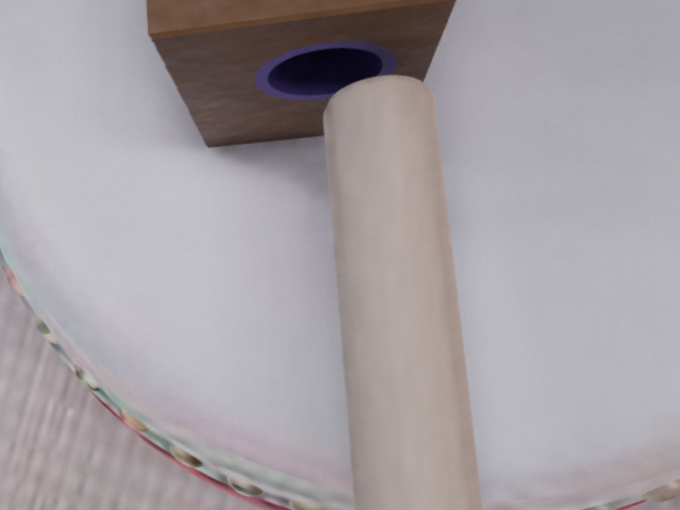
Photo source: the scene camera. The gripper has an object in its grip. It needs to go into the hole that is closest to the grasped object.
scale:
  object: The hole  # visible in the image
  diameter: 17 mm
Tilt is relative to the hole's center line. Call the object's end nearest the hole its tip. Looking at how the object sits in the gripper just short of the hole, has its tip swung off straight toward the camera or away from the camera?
Its tip has swung 7.5° away from the camera.
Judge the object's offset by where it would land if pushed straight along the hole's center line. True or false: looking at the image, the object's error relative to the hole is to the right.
True
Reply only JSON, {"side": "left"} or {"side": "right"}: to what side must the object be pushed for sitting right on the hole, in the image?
{"side": "left"}
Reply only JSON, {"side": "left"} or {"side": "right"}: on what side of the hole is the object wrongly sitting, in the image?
{"side": "right"}
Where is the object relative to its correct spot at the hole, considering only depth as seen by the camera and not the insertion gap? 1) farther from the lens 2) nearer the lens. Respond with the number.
2
